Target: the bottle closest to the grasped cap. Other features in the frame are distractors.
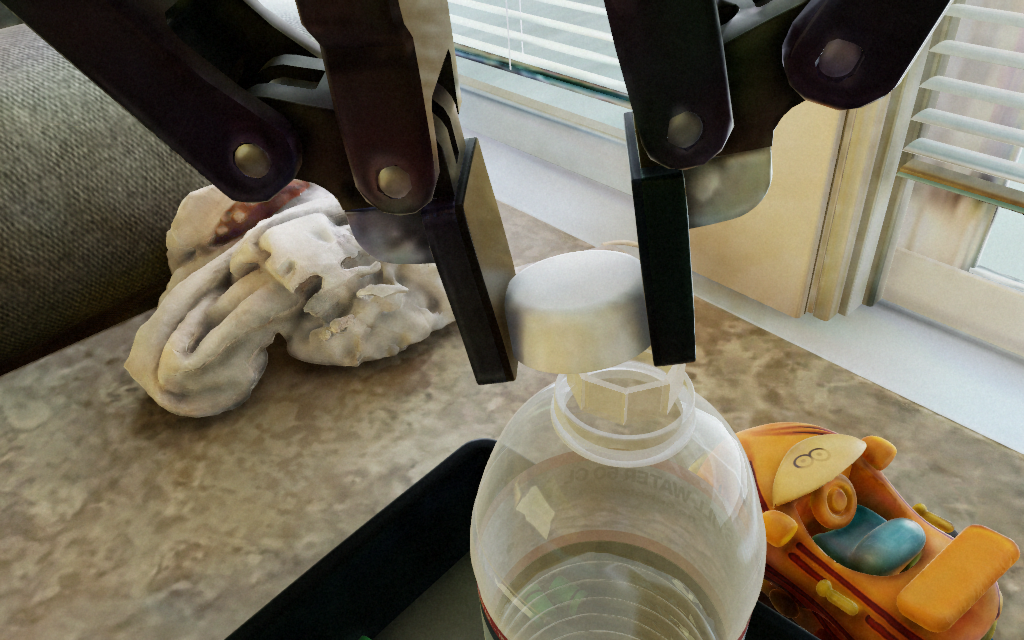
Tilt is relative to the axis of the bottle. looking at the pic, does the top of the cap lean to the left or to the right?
left

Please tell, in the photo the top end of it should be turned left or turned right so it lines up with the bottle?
right

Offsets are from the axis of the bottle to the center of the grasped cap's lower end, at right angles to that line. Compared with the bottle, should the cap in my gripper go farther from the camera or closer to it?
It should go farther from the camera.

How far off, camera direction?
2.1 mm too close to the camera.

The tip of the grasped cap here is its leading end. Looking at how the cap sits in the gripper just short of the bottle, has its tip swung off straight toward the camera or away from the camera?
Its tip has swung 9° toward the camera.

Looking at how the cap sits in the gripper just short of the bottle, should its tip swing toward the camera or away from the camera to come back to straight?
Its tip should swing 9° away from the camera.

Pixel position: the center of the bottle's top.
(626, 353)

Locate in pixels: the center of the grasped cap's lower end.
(584, 333)

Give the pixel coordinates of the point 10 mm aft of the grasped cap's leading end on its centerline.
(575, 283)

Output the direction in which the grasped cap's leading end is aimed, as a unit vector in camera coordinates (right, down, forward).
[0.19, 0.87, 0.45]

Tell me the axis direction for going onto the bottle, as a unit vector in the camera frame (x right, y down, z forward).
[0.04, 0.79, 0.61]

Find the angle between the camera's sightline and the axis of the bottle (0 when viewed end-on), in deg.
50 deg

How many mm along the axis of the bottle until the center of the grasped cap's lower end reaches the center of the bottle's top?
5.9 mm

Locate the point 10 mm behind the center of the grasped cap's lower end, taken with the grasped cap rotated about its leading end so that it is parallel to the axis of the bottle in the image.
(584, 287)

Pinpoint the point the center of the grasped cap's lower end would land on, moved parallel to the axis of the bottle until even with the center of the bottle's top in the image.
(583, 358)

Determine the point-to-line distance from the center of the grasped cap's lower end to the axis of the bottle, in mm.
8.0 mm
